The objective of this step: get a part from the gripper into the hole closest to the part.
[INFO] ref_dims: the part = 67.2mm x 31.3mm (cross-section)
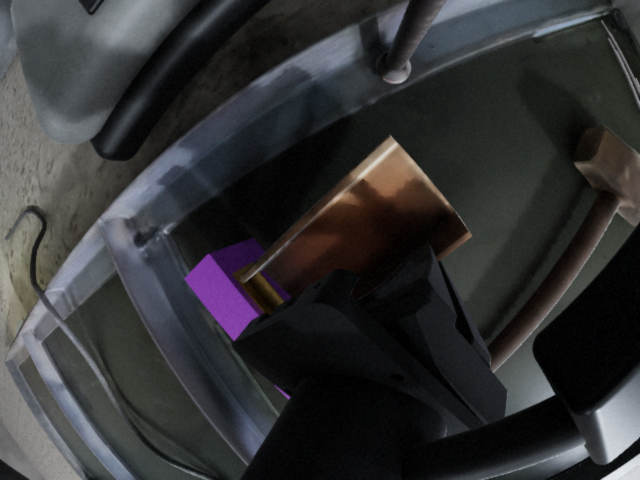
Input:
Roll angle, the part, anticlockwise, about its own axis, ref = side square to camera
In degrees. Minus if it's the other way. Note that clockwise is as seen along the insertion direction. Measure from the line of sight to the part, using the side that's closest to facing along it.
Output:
13

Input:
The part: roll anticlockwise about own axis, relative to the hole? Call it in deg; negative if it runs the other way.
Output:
8

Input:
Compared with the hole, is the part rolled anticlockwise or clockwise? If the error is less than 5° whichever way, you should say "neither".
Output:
Anticlockwise

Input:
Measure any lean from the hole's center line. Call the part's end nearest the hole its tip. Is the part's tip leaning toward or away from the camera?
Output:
It's leaning away from the camera.

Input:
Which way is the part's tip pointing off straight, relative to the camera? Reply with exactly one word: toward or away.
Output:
away

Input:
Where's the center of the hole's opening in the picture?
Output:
(276, 307)

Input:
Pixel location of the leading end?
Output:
(282, 302)

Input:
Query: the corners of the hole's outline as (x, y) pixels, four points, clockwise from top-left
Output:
(237, 278), (254, 267), (310, 332), (300, 352)

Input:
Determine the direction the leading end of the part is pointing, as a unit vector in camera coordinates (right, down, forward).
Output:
[-0.68, 0.59, 0.43]

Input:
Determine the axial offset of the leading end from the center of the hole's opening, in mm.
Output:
10.1 mm

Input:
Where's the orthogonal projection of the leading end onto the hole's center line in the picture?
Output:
(285, 300)

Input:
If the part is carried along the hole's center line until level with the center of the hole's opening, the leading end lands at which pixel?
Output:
(273, 309)
